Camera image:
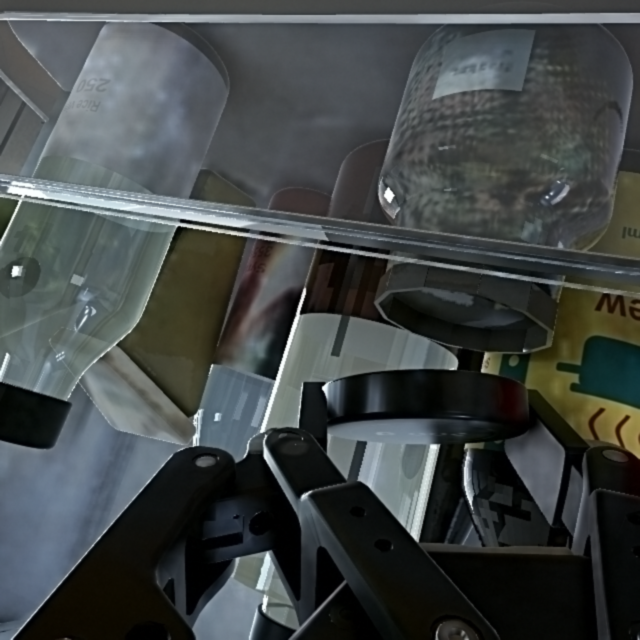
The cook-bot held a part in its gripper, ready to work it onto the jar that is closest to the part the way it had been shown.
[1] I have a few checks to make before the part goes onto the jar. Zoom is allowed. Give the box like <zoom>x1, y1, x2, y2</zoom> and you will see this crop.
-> <zoom>280, 210, 640, 570</zoom>
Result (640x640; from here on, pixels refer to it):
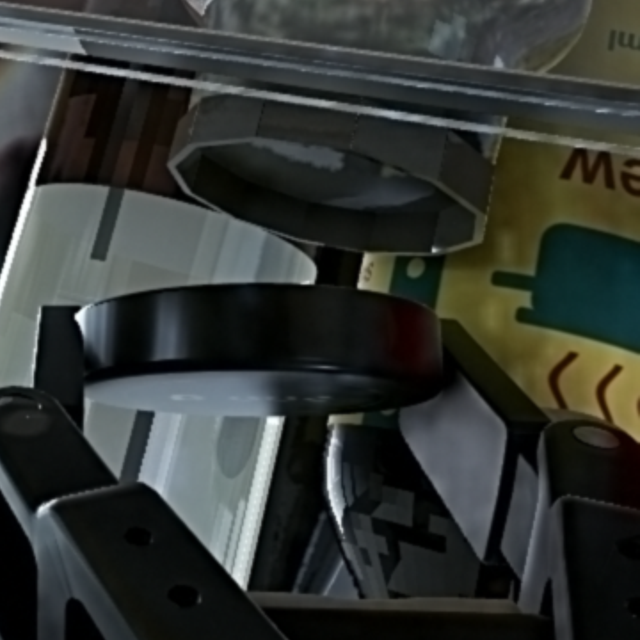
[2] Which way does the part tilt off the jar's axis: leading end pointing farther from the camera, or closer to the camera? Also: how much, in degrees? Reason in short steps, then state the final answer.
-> If it were straight, the part would be seen about 80° from end-on
It's seen about 79° from end-on
Its tail end leans 80 - 79 = 1° closer to the camera, so its leading end points farther from the camera
=> farther, 1 degree
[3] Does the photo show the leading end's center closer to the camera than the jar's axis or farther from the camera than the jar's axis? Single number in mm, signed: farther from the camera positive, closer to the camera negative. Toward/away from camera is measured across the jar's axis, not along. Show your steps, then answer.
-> Leading end at (249, 324), jar at (319, 203)
Gap along the axis ≈ 22.1 mm
Pushed straight on, it lands at (280, 200)
Its miss has a component of 5.3 px farther from the camera
Scale that way ≈ 1.81 px/mm
Offset = 5.3 / 1.81 = 2.9 mm
=> 2.9
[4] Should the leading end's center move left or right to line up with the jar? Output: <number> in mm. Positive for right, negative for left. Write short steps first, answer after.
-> Leading end at (249, 324), jar at (319, 203)
Gap along the axis ≈ 22.1 mm
Pushed straight on, it lands at (280, 200)
Its miss has a component of 38.2 px left
Scale that way ≈ 6.08 px/mm
Offset = 38.2 / 6.08 = 6.3 mm
=> 6.3
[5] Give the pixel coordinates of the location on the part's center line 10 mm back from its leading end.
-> (251, 385)
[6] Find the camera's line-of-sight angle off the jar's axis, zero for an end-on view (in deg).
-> 72 degrees
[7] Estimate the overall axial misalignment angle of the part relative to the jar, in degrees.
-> 15 degrees
